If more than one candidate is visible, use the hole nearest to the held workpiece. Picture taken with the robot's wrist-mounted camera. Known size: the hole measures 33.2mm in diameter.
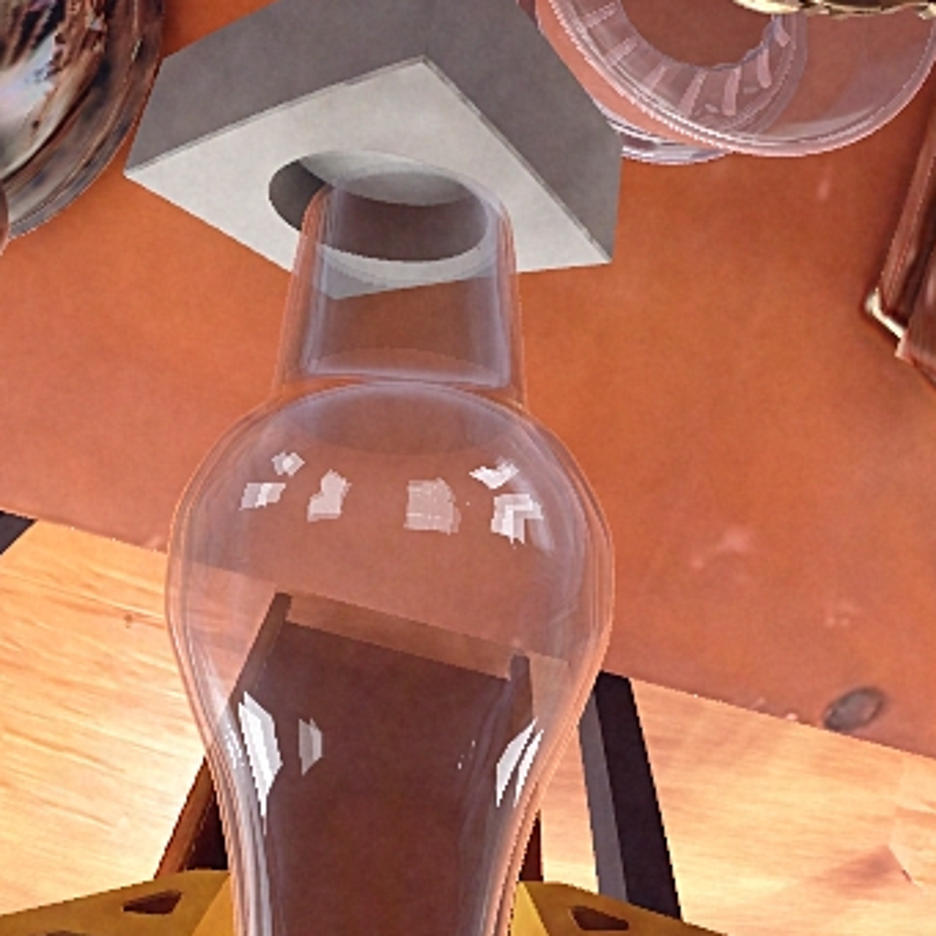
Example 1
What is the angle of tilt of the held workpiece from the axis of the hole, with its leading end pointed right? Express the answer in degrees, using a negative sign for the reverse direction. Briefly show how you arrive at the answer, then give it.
Leading end at (407, 229)
50 mm back along its center line: (390, 594)
If it were straight, that would be at (338, 598)
The difference has a component of 47.1 px right
At about 8.58 px/mm, that's 47.1 / 8.58 = 5.5 mm
Its rear end leans asin(5.5 / 50) = 6° that way, so its leading end points left
So: -6

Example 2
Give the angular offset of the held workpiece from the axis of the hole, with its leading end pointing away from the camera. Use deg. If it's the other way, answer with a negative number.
10

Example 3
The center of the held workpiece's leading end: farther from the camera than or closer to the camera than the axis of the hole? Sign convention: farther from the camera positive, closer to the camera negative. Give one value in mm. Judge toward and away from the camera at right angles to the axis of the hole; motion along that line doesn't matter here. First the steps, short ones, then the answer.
Leading end at (407, 229), hole at (377, 211)
Gap along the axis ≈ 8.5 mm
Pushed straight in, it lands at (417, 177)
Its miss has a component of 40.7 px closer to the camera
Scale that way ≈ 3.42 px/mm
Offset = 40.7 / 3.42 = 11.9 mm
So: -11.9

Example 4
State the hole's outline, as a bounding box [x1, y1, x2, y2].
[267, 150, 487, 262]

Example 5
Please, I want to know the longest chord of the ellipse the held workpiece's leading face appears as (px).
208

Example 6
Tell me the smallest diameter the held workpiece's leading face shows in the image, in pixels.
124

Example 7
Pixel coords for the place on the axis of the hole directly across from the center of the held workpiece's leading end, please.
(367, 260)

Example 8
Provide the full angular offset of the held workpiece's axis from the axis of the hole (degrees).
12
